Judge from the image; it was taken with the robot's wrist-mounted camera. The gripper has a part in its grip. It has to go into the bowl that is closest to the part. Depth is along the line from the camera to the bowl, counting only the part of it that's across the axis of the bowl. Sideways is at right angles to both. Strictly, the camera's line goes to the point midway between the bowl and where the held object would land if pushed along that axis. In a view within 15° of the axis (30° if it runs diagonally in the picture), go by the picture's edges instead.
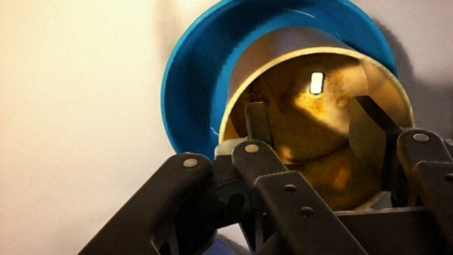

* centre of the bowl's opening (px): x=278, y=107
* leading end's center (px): x=293, y=93
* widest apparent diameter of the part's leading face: 135 px
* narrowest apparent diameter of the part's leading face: 125 px
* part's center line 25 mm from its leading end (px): x=302, y=113
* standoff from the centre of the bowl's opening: 2.1 mm
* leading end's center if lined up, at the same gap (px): x=279, y=109
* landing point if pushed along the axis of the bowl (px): x=293, y=92
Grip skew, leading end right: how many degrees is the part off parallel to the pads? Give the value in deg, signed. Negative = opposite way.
1
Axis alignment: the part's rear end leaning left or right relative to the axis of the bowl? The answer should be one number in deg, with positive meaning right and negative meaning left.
1
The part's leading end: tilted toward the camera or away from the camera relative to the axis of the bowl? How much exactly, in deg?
2° away
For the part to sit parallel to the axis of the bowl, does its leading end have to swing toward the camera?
yes
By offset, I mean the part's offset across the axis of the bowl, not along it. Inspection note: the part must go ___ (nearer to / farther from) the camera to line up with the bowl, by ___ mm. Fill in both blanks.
Farther from, 5.6 mm
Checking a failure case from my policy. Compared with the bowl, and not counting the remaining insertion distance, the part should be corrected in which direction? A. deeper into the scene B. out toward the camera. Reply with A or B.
A
